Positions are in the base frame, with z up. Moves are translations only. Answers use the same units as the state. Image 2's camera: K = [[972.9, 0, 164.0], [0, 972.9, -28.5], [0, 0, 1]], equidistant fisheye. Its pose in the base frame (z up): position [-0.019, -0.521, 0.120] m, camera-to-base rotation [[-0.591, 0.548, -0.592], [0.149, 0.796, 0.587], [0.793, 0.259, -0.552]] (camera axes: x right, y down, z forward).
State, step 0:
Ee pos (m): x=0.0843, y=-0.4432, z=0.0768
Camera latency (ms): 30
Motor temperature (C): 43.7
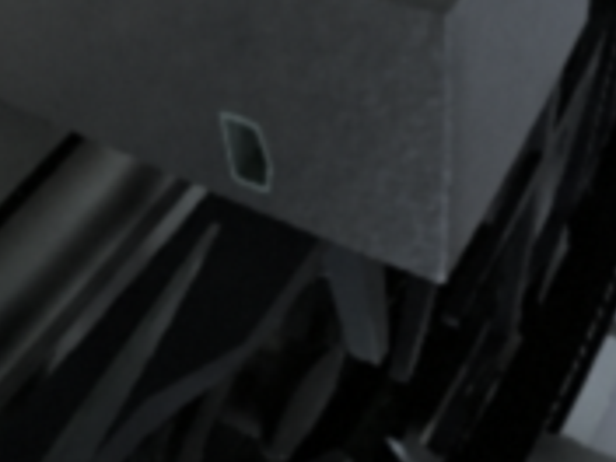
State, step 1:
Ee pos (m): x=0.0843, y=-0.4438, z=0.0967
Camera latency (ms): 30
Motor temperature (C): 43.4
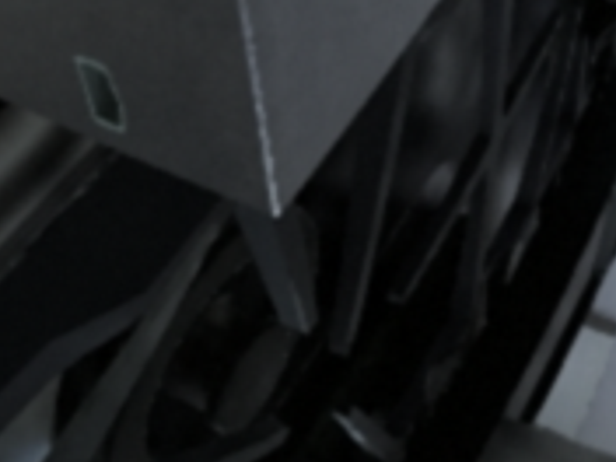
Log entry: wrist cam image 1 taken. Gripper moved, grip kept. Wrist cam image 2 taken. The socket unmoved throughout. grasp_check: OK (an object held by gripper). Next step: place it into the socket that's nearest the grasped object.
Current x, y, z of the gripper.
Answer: x=0.0843, y=-0.4438, z=0.0967
